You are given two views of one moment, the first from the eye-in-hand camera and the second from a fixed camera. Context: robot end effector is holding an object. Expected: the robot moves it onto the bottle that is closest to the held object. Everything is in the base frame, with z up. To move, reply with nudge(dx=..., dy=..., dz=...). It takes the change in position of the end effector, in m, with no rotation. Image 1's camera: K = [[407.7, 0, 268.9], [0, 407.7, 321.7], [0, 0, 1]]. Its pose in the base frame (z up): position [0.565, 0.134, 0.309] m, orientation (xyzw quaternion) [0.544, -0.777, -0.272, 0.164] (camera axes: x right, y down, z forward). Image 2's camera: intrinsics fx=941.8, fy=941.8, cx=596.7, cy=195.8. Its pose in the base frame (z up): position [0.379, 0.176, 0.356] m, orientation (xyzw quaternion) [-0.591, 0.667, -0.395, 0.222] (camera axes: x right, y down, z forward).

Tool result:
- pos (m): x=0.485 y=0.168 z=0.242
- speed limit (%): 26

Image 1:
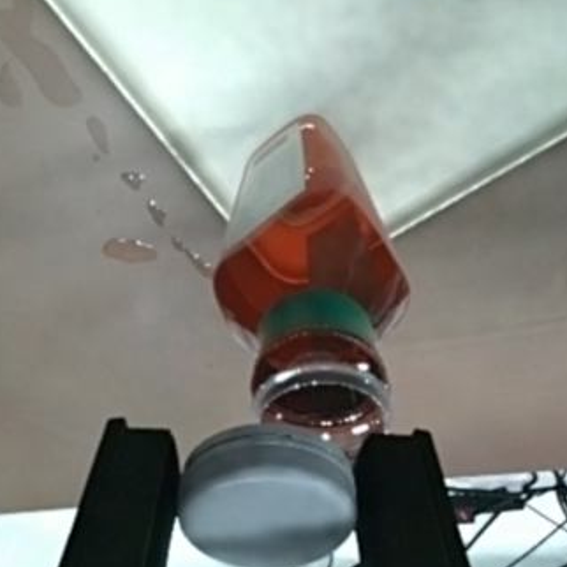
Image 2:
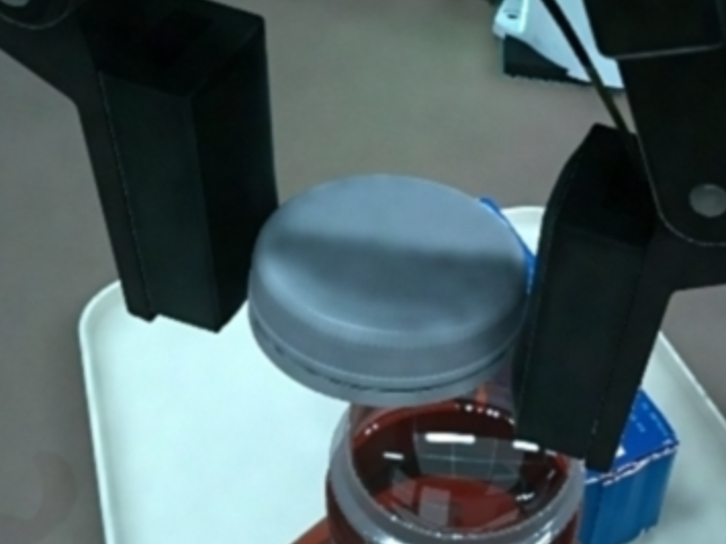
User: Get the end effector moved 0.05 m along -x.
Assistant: nudge(dx=-0.050, dy=0.000, dz=0.000)

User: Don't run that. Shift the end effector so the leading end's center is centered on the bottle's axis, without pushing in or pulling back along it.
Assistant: nudge(dx=-0.009, dy=-0.012, dz=0.000)
